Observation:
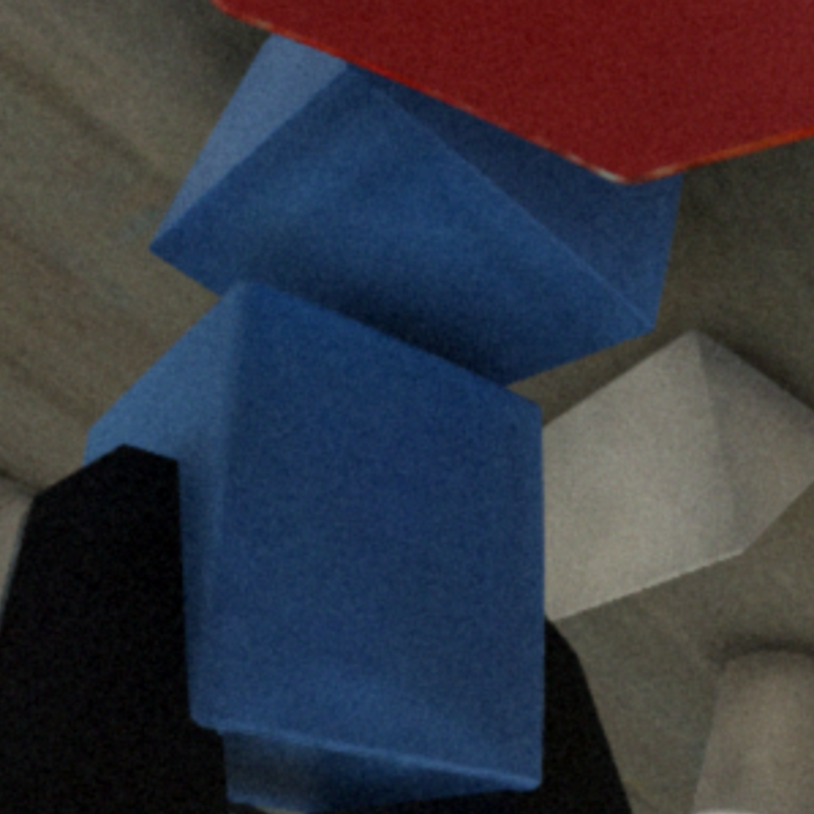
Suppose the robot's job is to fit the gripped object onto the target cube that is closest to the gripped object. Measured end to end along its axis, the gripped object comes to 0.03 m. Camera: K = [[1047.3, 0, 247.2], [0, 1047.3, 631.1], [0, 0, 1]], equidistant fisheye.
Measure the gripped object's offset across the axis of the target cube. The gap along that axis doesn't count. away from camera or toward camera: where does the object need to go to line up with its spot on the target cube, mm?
toward camera, 10.3 mm
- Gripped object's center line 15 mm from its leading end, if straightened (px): (237, 575)
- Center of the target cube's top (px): (383, 281)
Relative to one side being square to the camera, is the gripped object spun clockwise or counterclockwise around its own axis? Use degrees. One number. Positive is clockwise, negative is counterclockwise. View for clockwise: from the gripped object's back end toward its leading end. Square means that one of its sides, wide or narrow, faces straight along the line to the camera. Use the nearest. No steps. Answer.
30
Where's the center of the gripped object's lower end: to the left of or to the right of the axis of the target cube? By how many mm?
Left, 1.9 mm
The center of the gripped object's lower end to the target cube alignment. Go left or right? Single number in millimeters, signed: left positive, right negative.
-1.9
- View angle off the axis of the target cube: 53 degrees
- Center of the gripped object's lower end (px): (303, 413)
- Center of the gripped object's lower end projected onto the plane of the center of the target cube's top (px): (333, 339)
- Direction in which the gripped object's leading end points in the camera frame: [0.09, -0.95, 0.28]
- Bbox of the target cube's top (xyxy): [142, 65, 658, 427]
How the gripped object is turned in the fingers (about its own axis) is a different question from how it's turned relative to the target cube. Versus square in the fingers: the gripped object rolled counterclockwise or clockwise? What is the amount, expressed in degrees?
Counterclockwise, 1 degree
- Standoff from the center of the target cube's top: 7.7 mm
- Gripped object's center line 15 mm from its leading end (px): (289, 587)
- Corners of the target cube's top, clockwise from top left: (142, 250), (344, 65), (658, 332), (406, 427)
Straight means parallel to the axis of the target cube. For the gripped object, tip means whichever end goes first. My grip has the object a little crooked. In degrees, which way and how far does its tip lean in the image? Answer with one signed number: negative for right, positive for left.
15°
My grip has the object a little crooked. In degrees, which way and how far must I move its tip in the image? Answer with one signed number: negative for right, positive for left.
-15°
